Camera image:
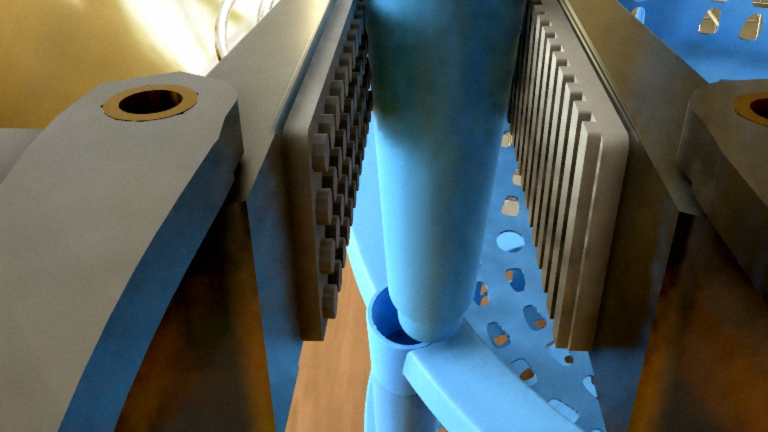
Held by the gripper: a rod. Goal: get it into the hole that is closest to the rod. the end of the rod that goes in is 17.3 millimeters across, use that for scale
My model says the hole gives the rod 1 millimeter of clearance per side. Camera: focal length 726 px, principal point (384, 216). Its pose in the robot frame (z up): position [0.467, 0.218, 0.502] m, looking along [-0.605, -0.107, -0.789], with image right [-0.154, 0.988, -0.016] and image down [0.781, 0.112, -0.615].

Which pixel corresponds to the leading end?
(430, 313)

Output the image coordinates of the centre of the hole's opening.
(408, 312)

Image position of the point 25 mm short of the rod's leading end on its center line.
(432, 273)

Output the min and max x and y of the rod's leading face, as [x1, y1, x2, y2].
[398, 283, 462, 344]

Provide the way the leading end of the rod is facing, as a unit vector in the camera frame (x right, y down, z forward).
[0.04, 0.50, 0.87]

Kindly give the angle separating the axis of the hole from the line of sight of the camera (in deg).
30

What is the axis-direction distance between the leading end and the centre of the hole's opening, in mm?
4

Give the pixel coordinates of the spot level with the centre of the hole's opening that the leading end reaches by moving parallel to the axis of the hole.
(429, 320)

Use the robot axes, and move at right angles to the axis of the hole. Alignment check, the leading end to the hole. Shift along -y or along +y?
-y

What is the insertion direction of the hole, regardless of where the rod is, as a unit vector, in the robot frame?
[0.00, 0.00, -1.00]

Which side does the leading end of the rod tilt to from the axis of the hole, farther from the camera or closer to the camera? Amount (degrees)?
8° farther

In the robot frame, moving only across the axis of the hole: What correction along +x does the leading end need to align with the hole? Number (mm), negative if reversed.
-2

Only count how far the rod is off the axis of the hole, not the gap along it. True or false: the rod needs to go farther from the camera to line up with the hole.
True

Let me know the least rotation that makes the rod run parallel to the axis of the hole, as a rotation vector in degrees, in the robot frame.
[0, -8, 0]

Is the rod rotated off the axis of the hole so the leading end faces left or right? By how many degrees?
1° right

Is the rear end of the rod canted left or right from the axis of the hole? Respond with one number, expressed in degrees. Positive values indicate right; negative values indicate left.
-1

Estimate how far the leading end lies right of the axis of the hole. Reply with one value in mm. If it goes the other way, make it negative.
6

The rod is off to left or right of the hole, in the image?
Right
